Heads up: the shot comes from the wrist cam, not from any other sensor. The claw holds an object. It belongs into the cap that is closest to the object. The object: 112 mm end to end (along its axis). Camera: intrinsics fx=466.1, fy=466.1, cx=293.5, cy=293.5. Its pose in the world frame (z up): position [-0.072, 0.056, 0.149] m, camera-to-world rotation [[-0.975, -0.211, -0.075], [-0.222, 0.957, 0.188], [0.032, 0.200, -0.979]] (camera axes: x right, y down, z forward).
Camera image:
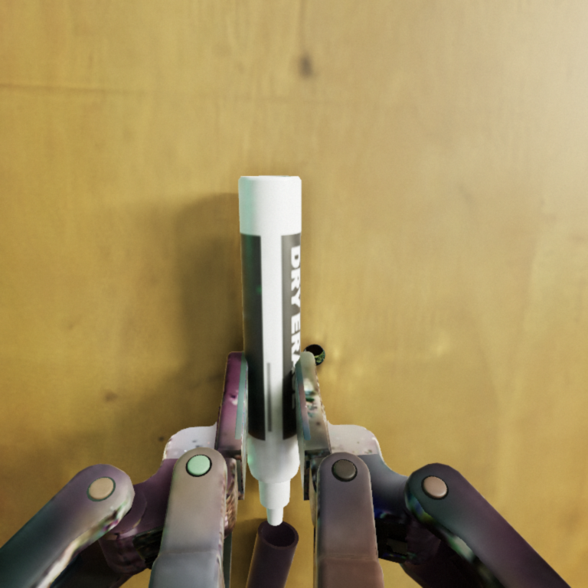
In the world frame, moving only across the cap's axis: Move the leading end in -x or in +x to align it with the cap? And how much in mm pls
2 mm -x
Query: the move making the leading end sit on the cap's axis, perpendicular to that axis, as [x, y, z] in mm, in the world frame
[-2.4, 0.0, -1.1]
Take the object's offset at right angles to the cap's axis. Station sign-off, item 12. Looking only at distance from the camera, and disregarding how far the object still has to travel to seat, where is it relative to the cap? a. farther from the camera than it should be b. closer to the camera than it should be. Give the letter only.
b
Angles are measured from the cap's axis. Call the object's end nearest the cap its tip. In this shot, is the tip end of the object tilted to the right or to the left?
It's tilted to the right.
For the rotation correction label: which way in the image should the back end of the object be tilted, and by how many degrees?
Right, 12°
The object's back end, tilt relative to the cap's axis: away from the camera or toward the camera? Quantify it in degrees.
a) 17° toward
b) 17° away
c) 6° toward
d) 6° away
c
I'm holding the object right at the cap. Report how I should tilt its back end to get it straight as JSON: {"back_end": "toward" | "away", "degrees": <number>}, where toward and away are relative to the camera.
{"back_end": "away", "degrees": 6}
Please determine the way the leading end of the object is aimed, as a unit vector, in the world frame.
[-0.23, 0.97, -0.06]
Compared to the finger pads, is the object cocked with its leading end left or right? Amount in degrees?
0°
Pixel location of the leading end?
(275, 520)
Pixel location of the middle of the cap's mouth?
(278, 533)
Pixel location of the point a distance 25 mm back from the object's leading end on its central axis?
(274, 455)
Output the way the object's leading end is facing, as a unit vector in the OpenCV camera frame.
[0.00, 0.96, 0.26]
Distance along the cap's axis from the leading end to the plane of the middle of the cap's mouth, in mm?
6 mm
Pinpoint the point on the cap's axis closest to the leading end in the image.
(282, 519)
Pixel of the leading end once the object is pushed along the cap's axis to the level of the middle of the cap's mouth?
(271, 534)
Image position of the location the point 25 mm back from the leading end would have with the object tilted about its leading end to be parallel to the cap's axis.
(291, 453)
